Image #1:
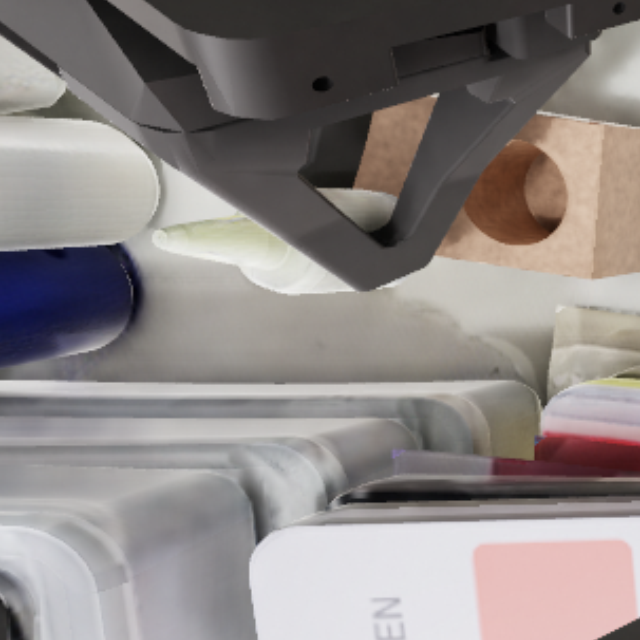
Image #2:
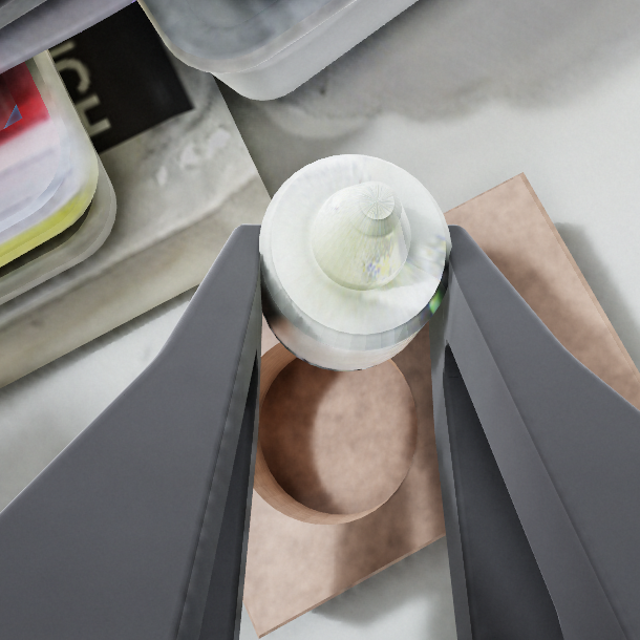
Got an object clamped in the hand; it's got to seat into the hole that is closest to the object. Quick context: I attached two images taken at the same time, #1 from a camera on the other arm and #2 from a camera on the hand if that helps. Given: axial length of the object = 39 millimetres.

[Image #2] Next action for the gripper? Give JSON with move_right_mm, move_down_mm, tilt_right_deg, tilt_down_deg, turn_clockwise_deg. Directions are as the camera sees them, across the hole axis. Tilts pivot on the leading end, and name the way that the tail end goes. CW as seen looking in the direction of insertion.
{"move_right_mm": -4.7, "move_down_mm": 17.1, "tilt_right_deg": -9, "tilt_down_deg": 4, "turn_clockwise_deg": 0}
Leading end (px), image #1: (380, 239)
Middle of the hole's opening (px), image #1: (514, 192)
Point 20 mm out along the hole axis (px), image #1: (453, 192)
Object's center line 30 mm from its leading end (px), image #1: (222, 242)
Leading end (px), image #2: (342, 285)
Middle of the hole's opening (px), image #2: (324, 425)
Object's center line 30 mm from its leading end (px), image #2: (361, 222)
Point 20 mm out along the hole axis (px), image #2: (308, 421)
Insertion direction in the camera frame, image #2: [0.05, 0.32, 0.95]
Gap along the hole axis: 24.9 mm
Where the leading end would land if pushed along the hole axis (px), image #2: (356, 309)
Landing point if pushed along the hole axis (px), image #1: (464, 234)

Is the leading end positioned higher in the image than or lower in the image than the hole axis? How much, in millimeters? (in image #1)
Lower, 10.5 mm
